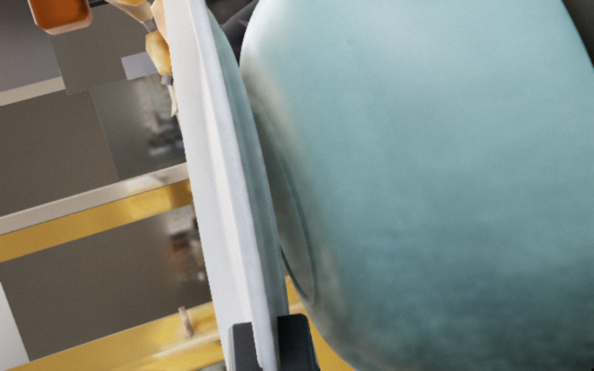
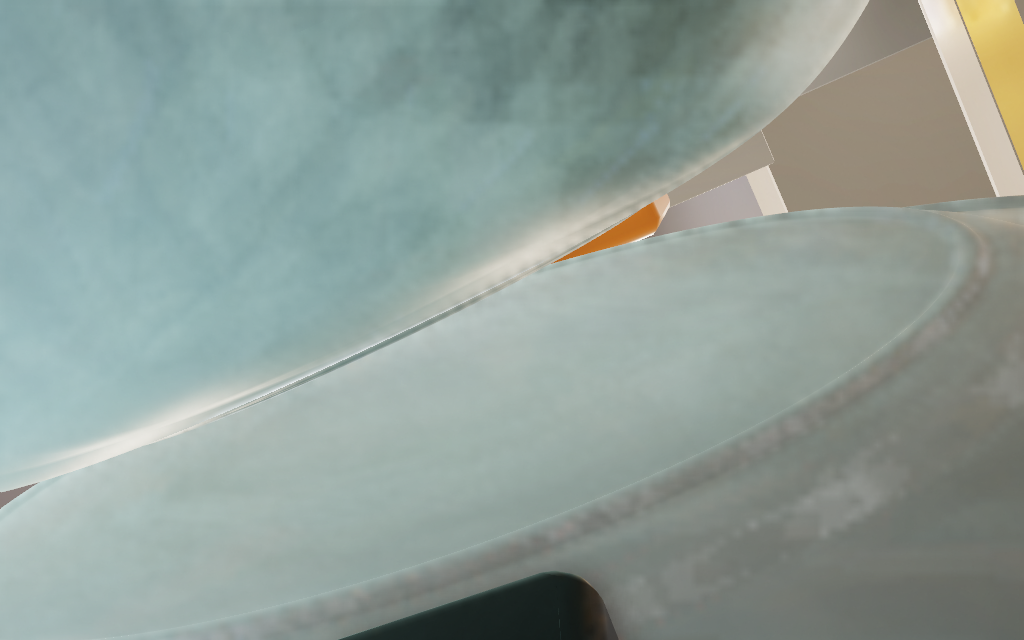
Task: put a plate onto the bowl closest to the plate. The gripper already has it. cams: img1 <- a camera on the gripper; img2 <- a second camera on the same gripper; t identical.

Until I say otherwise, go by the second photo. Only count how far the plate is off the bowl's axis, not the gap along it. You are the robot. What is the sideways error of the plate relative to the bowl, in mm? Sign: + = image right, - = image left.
+2.4 mm
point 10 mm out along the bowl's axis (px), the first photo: x=249, y=214
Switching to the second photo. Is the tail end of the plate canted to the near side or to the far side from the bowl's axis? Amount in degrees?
far side, 3°
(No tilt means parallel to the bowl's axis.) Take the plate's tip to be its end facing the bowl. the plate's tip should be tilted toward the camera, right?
no
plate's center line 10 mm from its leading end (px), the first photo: x=217, y=221
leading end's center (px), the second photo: x=444, y=375
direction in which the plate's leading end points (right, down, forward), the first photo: [0.97, -0.18, 0.19]
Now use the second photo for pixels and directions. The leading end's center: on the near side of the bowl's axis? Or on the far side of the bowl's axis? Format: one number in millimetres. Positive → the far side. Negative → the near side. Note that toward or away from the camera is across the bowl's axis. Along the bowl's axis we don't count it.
+3.4
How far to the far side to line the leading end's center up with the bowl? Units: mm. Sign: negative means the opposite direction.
-3.4
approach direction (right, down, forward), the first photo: [0.94, -0.29, 0.18]
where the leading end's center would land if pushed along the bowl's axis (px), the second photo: x=407, y=299
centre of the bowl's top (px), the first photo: x=277, y=205
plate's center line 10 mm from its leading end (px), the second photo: x=470, y=449
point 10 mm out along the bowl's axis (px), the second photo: x=426, y=384
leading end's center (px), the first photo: x=246, y=215
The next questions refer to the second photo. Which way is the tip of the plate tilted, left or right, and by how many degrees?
Right, 6 degrees
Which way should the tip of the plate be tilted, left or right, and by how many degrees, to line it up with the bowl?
Left, 6 degrees
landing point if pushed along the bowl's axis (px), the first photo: x=275, y=206
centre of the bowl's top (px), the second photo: x=390, y=309
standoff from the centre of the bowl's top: 10.5 mm
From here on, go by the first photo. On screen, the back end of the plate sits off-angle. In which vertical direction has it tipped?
Up
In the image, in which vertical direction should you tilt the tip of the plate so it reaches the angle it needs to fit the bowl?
Up
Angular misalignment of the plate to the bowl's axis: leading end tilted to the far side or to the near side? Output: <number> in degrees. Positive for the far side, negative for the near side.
+1
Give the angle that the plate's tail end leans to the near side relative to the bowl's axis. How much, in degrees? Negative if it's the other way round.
+1
